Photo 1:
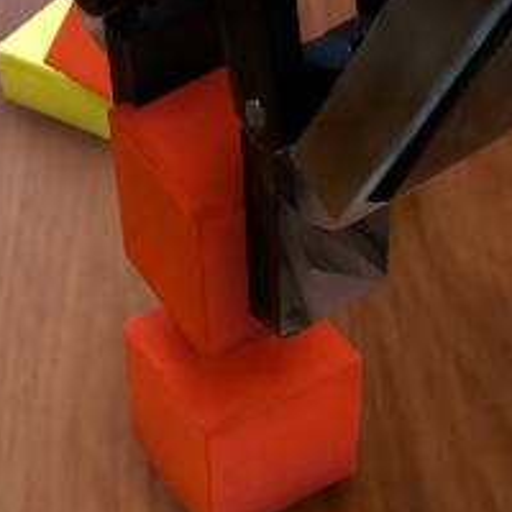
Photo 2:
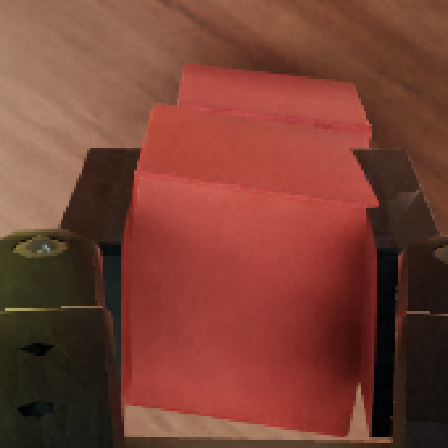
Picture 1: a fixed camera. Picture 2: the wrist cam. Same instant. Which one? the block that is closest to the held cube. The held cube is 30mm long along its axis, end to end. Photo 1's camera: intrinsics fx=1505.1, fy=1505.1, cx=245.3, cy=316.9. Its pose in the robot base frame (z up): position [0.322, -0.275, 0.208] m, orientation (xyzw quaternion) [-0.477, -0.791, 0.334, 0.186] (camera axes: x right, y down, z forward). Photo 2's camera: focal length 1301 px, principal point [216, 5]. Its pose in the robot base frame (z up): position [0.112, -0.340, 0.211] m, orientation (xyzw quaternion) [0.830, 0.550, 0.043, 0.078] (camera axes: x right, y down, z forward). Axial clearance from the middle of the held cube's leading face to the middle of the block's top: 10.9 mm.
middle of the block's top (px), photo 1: [239, 339]
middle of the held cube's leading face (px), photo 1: [242, 275]
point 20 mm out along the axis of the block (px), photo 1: [235, 250]
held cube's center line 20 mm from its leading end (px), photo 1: [237, 180]
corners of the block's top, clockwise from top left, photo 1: [118, 322], [269, 256], [364, 357], [206, 433]
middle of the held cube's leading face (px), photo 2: [243, 218]
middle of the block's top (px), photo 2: [261, 213]
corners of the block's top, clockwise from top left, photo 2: [174, 102], [373, 127], [345, 320], [151, 297]
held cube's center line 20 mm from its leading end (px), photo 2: [244, 275]
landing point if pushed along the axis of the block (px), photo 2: [243, 192]
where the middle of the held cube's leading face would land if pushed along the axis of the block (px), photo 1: [244, 322]

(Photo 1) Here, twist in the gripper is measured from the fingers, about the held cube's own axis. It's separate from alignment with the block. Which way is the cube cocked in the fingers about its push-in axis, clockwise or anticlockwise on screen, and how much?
clockwise, 8°

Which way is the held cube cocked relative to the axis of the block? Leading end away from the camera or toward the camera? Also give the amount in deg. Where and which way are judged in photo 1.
0°

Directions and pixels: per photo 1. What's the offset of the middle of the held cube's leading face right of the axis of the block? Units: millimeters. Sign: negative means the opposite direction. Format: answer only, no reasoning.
1.0

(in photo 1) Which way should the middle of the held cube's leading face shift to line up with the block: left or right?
left

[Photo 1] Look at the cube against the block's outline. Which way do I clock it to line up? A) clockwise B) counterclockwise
B

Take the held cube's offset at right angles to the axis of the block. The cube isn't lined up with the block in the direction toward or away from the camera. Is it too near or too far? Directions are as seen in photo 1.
Too far
